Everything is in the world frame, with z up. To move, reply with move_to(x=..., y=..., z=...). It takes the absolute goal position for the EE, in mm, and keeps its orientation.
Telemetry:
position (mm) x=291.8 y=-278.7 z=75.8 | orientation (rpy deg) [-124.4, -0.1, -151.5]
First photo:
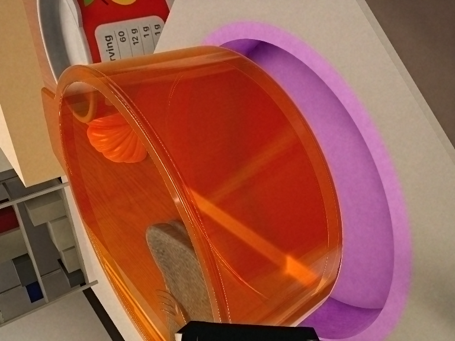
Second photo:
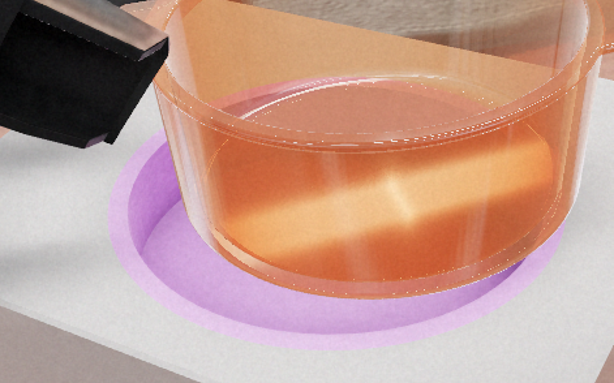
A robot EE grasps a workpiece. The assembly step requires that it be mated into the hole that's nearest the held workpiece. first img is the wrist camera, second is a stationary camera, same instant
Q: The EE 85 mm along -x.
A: move_to(x=206.8, y=-278.7, z=75.8)
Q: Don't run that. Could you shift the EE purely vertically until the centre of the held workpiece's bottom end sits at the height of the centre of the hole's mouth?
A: move_to(x=291.8, y=-278.7, z=74.2)
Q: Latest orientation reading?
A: [-124.4, -0.1, -151.5]
